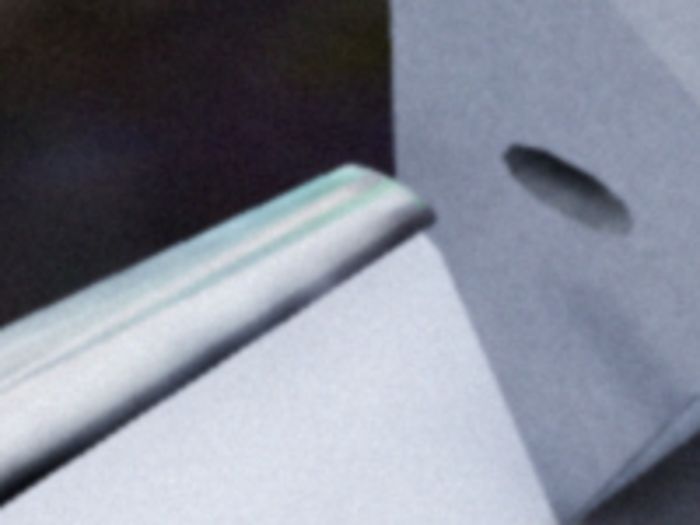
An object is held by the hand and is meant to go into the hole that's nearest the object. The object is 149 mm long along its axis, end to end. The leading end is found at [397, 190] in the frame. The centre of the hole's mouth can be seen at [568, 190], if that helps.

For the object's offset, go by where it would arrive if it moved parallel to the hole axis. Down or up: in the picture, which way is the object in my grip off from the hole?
up
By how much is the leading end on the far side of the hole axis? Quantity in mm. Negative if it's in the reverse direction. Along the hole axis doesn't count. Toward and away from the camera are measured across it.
5.5
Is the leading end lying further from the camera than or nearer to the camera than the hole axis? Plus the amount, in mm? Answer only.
5.5 mm further
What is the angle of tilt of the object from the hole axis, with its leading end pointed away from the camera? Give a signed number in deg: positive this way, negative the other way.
4
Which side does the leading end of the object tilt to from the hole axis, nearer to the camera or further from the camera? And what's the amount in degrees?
4° further
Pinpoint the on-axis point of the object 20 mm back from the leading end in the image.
[164, 319]
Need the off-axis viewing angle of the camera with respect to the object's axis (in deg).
50
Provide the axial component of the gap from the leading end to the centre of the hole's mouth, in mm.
7.3
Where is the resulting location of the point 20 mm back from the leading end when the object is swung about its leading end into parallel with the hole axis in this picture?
[154, 327]
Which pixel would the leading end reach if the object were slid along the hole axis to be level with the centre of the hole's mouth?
[476, 145]
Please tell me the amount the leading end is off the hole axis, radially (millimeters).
7.6
